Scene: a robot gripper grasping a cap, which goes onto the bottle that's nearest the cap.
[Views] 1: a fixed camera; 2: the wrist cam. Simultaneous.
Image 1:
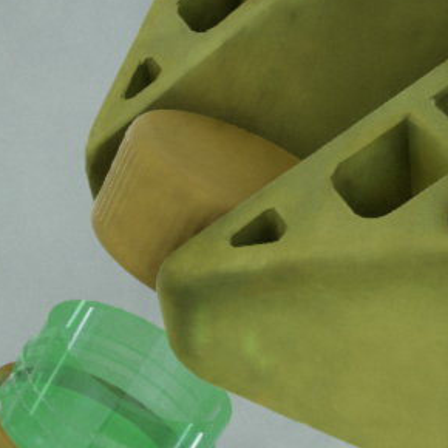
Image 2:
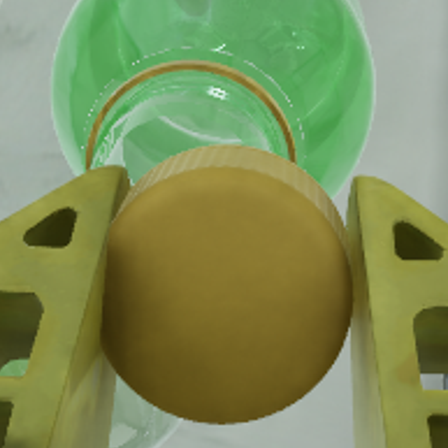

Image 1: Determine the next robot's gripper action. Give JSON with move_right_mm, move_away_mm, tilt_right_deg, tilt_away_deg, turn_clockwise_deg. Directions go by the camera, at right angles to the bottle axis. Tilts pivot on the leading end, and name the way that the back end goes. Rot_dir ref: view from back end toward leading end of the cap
{"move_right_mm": -0.1, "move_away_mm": -8.2, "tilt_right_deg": 5, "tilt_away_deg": 3, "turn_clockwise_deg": 0}
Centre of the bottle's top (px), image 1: (142,363)
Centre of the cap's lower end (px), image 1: (205,261)
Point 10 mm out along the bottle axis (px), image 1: (183,296)
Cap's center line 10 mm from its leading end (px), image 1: (241,189)
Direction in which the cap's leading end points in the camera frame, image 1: [-0.41, 0.77, 0.49]
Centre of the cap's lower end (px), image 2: (227,266)
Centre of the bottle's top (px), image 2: (182,194)
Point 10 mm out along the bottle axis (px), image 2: (174,221)
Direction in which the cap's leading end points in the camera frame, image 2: [0.00, -0.09, 1.00]
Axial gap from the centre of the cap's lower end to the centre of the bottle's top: 12 mm
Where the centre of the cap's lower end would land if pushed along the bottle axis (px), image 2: (233,229)
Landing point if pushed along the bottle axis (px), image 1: (156,340)
